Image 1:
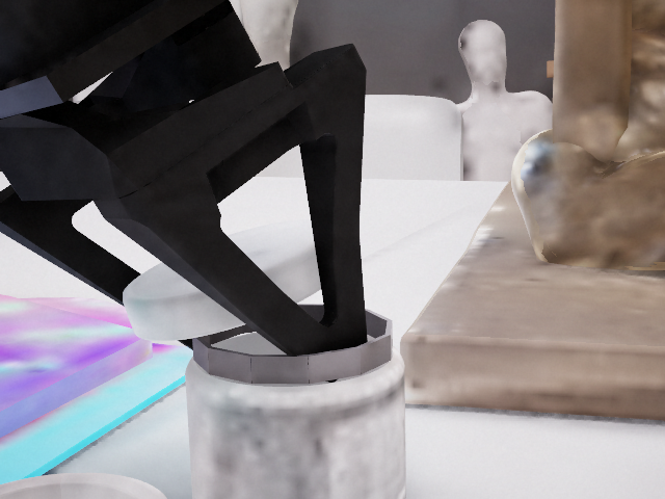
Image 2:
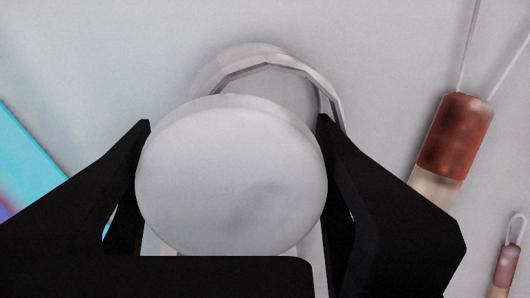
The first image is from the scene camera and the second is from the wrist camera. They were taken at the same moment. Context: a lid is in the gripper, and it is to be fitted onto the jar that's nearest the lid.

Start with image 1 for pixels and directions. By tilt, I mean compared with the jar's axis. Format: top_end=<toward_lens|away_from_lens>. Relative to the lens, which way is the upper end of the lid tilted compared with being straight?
top_end=toward_lens

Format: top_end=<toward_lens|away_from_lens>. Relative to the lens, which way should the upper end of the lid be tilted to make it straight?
top_end=away_from_lens

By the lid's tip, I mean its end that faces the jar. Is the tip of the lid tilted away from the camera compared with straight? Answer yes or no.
yes

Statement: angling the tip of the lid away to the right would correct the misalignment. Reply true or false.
false

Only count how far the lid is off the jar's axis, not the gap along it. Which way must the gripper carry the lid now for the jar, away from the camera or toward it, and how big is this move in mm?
Toward the camera, 7.5 mm.

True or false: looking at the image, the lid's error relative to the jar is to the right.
False

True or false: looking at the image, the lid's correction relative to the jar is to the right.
True
